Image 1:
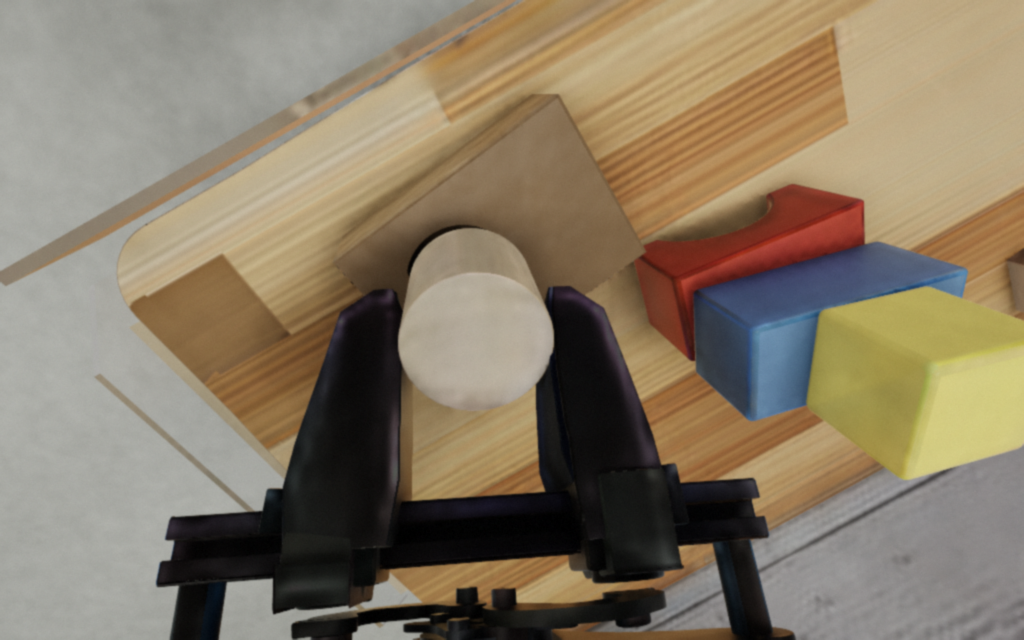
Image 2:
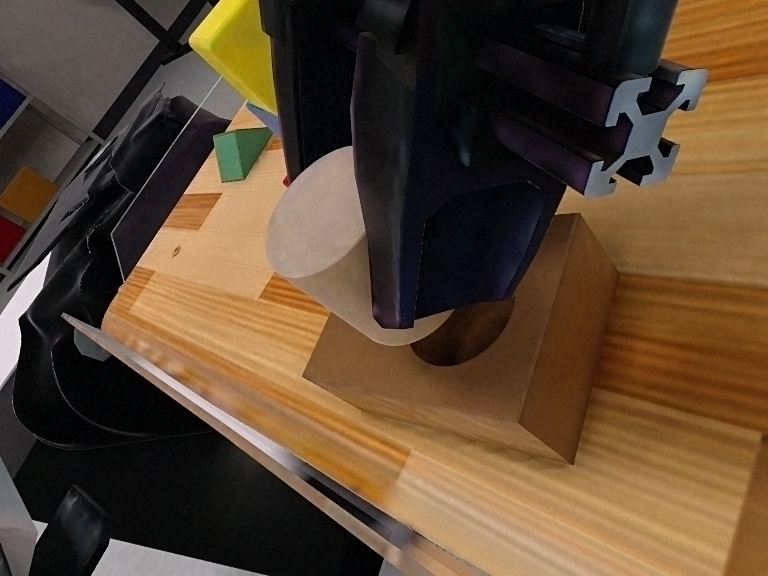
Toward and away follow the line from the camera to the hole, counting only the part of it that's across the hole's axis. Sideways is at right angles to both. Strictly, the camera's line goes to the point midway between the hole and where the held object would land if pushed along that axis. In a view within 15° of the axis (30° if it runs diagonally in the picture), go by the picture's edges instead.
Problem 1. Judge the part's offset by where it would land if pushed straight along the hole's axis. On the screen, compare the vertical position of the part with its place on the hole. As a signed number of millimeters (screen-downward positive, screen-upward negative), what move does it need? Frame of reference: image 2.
-3 mm
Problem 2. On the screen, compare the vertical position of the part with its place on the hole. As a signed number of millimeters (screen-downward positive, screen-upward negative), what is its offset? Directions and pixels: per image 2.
+3 mm
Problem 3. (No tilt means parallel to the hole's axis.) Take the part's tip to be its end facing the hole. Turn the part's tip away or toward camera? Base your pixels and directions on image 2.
toward
